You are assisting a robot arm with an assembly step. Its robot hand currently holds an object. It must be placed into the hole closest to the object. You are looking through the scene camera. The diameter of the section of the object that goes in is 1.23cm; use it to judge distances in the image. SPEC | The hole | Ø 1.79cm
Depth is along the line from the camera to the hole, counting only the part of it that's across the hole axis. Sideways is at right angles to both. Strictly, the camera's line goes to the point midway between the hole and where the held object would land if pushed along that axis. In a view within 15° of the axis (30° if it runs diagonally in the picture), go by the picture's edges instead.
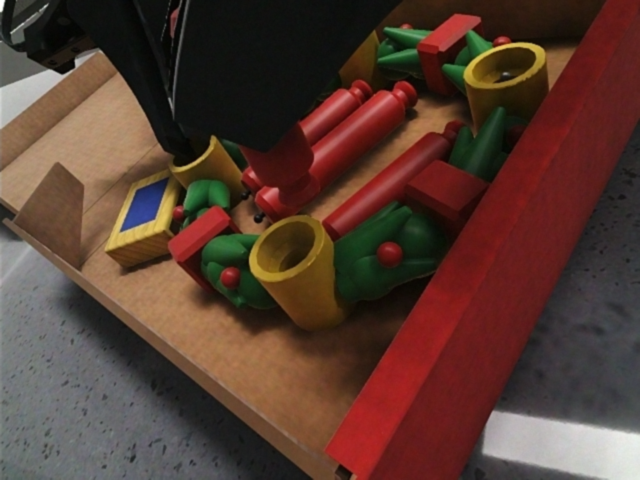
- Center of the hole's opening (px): (285, 246)
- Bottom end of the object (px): (301, 195)
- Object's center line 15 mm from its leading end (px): (278, 151)
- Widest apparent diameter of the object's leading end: 44 px
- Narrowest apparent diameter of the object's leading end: 24 px
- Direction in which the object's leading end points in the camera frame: [0.37, 0.67, 0.64]
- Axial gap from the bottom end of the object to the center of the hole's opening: 9.2 mm
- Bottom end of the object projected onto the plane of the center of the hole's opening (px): (315, 217)
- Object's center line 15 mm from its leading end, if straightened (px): (275, 154)
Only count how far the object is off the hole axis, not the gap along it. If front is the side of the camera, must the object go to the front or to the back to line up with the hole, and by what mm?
To the front, 3.1 mm.
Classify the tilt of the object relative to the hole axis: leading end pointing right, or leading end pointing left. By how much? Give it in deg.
Left, 3.1°
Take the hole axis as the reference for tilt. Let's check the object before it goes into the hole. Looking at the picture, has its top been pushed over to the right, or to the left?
Right
